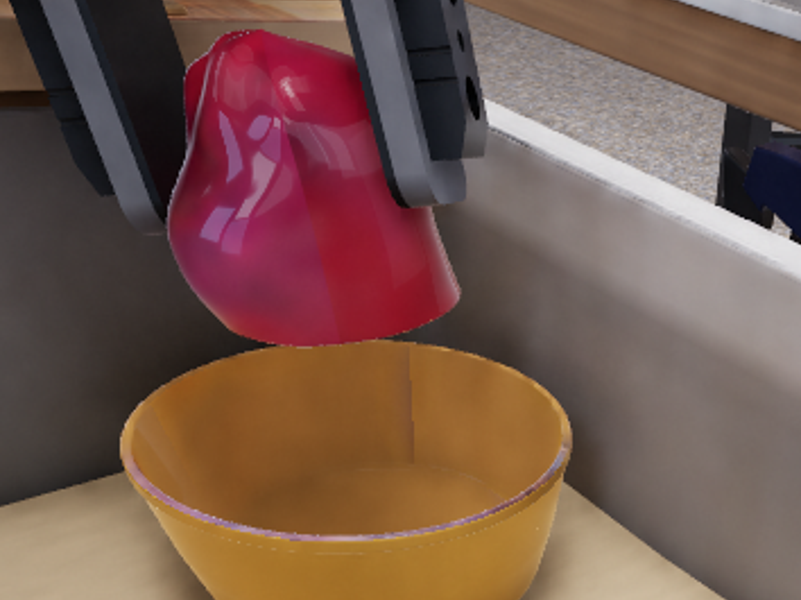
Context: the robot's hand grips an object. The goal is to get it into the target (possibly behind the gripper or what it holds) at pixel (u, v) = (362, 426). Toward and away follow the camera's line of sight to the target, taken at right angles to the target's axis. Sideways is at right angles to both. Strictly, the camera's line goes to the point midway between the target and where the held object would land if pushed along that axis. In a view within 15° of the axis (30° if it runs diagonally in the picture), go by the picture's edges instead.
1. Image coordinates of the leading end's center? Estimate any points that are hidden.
(339, 302)
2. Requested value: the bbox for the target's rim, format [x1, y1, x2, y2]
[134, 342, 560, 538]
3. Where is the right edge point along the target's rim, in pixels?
(558, 419)
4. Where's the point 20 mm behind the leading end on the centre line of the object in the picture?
(310, 185)
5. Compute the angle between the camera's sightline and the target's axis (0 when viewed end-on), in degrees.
61.0 degrees
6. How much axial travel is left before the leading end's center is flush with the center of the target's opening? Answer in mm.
26.0 mm
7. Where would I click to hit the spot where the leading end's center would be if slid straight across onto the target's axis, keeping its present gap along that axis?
(344, 300)
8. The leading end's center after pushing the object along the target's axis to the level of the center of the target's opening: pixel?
(357, 429)
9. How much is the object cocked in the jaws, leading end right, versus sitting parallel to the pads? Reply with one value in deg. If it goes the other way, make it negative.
-8.1
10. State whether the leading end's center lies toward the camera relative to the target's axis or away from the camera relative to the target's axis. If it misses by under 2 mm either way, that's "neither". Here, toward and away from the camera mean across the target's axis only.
neither
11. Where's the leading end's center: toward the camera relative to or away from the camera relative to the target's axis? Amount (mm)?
Toward, 0.8 mm
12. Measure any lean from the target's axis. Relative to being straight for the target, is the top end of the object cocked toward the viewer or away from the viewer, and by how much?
Away from the viewer, 2.9°
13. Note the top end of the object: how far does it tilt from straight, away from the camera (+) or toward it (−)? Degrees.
2.9°
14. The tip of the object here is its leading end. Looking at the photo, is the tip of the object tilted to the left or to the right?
To the right.
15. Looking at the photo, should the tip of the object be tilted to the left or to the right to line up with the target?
To the left.
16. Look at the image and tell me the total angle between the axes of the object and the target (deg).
6.1 degrees
